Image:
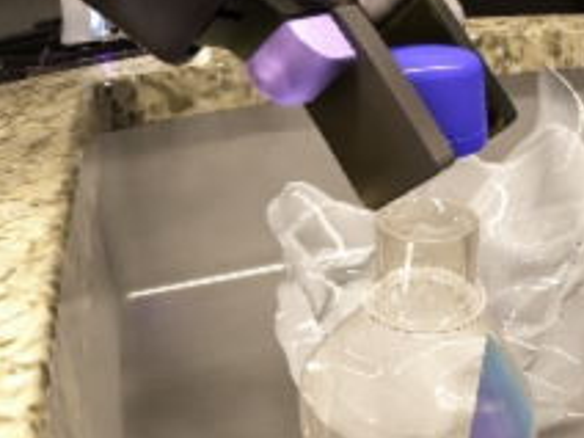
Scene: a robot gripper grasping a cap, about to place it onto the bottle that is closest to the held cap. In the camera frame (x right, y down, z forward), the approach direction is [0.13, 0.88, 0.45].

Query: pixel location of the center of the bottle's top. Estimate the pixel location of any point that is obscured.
(427, 217)

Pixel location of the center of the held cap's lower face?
(420, 141)

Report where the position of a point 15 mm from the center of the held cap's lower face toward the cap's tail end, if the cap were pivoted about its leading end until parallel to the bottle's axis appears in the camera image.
(419, 75)

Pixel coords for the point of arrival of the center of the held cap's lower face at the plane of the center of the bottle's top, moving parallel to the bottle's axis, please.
(420, 215)

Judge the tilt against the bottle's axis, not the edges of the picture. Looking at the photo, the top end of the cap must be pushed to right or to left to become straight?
right

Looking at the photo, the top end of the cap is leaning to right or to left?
left

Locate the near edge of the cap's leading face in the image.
(420, 163)

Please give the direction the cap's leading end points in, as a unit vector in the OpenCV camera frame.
[0.16, 0.89, 0.42]

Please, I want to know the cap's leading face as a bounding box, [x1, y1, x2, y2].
[354, 123, 486, 163]
